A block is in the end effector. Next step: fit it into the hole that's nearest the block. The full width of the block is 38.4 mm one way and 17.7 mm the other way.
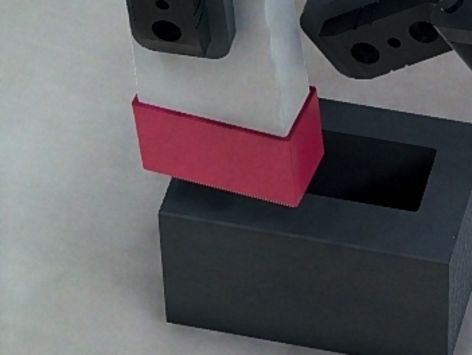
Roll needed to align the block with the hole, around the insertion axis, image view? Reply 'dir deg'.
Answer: ccw 7
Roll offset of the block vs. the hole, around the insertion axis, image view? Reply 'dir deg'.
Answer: cw 7
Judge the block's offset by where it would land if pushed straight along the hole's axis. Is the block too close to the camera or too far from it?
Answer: Too close
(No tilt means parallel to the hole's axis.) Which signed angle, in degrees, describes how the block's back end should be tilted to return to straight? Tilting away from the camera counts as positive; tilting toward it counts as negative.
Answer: +2°
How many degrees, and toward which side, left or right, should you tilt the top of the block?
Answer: 3 degrees, right
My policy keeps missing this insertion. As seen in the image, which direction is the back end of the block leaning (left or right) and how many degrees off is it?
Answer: Left, 3 degrees
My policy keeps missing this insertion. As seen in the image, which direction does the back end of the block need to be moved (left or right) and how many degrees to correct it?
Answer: Right, 3 degrees
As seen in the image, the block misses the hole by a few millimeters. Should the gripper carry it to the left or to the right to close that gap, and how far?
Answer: To the right, 25.0 mm
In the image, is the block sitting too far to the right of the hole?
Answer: No
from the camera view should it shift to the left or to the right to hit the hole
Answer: to the right
